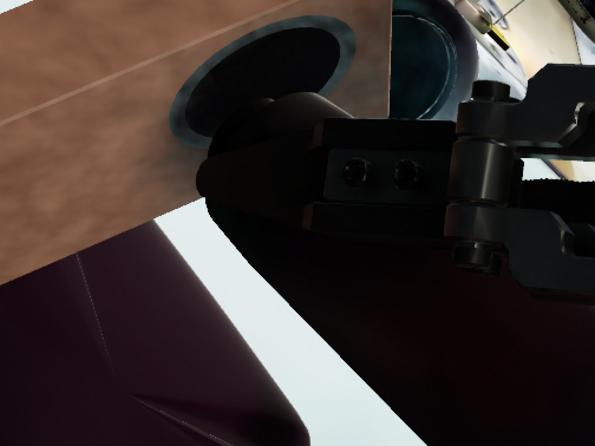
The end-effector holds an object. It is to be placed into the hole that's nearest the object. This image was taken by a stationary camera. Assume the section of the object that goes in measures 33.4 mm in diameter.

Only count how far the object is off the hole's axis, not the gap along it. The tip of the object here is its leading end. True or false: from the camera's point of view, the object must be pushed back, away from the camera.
True
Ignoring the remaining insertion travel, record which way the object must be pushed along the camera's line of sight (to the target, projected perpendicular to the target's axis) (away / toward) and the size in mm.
Away, 5.7 mm
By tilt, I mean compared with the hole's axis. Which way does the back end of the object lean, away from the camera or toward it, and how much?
Toward the camera, 7 degrees.
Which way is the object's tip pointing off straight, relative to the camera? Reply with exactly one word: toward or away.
away
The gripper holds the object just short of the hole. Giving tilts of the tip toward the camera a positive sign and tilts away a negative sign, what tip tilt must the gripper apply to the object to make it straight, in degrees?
+7°
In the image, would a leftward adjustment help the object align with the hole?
No
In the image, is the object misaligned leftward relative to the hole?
Yes
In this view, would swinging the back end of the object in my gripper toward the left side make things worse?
No
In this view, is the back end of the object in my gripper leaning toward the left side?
No
